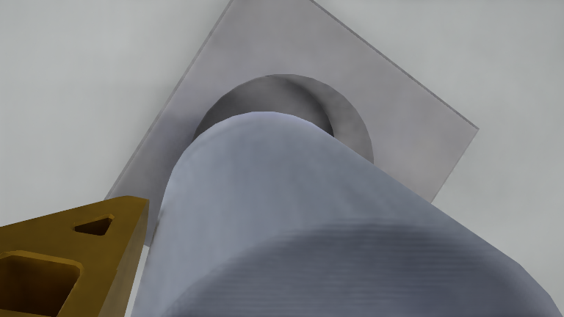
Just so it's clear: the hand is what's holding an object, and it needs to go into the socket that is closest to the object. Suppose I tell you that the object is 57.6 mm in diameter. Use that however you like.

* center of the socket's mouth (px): (284, 171)
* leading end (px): (264, 207)
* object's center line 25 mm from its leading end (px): (273, 231)
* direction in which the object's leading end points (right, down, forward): [-0.13, -0.12, 0.99]
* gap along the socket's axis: 9 mm
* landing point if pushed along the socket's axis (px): (259, 200)
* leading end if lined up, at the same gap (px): (291, 177)

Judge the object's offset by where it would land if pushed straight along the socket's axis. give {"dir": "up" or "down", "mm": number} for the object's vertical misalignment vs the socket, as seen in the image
{"dir": "down", "mm": 9}

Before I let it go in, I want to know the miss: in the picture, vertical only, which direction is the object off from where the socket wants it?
Down

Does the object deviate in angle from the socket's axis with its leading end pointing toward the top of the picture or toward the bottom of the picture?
down

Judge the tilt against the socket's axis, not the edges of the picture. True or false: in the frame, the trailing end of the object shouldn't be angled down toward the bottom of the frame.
False
